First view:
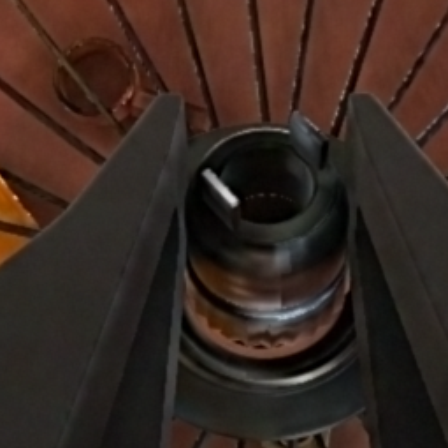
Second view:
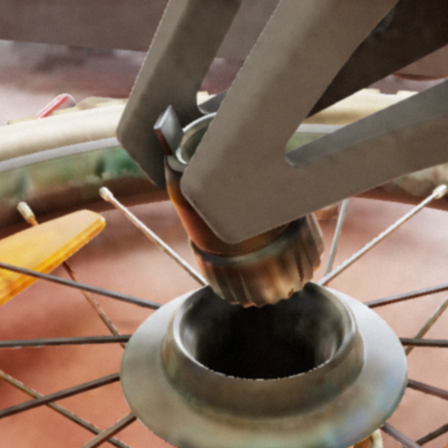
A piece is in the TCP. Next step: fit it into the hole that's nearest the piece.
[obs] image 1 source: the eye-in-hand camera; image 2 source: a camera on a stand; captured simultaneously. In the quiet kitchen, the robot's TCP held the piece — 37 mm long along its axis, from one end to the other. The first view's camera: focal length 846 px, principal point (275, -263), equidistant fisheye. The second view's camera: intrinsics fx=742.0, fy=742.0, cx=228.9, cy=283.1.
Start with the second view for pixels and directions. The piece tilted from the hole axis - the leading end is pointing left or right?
Right
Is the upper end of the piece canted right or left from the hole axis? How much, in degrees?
Left, 17 degrees
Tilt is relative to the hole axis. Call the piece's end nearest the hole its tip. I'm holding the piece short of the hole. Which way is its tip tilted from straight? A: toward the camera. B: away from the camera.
B
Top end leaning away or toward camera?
toward
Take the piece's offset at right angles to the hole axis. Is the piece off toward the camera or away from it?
away
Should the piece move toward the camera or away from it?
toward
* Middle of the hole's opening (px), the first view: (264, 277)
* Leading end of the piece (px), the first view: (267, 284)
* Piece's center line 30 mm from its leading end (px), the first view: (265, 186)
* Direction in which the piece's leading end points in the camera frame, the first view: [0.00, 0.88, 0.48]
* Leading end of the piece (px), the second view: (268, 265)
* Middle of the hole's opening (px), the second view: (261, 321)
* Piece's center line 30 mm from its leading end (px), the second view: (213, 145)
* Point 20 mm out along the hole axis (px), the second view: (260, 235)
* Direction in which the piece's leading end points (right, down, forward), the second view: [0.34, 0.65, 0.68]
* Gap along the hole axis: 12.5 mm
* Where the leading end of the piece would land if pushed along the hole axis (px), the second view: (268, 318)
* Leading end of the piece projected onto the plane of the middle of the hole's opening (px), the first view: (266, 288)
